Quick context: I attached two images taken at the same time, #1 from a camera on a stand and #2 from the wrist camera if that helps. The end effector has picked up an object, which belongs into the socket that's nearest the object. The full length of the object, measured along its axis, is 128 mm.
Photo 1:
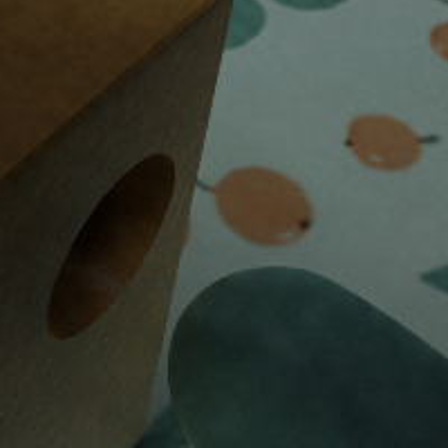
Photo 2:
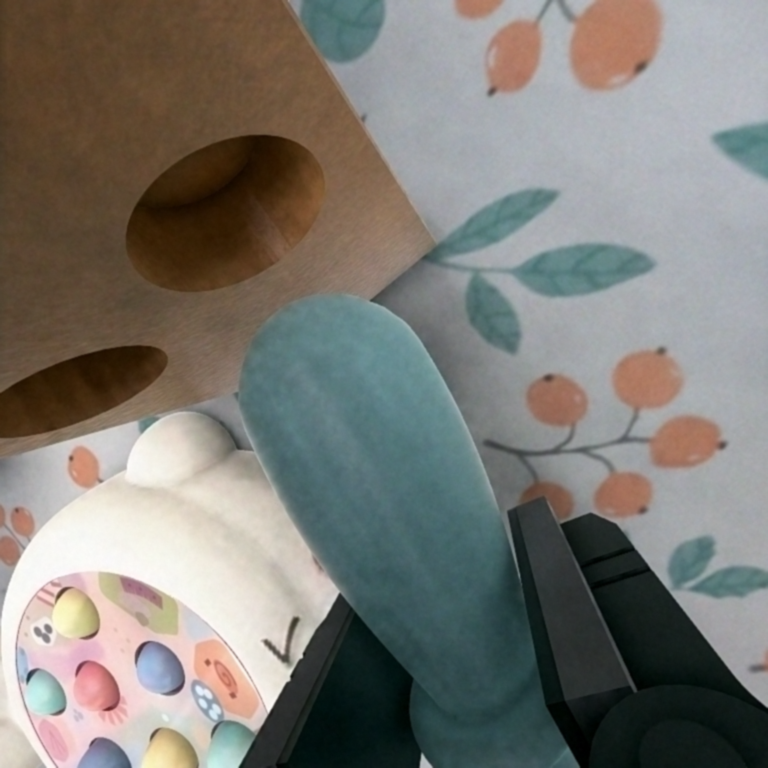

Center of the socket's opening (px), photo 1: (113, 248)
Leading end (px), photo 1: (190, 311)
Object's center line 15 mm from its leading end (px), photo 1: (273, 373)
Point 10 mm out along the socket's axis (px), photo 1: (167, 283)
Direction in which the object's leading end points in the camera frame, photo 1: [-0.70, -0.49, 0.53]
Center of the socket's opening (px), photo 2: (239, 228)
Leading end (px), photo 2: (295, 306)
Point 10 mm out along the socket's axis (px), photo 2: (275, 278)
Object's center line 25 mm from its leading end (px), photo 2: (366, 441)
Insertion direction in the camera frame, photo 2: [-0.57, -0.82, 0.02]
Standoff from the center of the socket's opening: 15 mm
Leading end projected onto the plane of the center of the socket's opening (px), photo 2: (244, 234)
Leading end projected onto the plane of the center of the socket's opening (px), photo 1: (109, 259)

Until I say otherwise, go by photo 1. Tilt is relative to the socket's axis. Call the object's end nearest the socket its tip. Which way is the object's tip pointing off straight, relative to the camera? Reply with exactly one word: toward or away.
away

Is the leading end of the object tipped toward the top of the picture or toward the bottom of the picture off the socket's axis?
Up

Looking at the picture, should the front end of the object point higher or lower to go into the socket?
lower

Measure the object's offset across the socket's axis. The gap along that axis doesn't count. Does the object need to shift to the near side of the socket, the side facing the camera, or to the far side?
near

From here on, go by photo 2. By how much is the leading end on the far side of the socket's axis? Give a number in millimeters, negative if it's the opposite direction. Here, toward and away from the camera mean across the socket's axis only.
+2
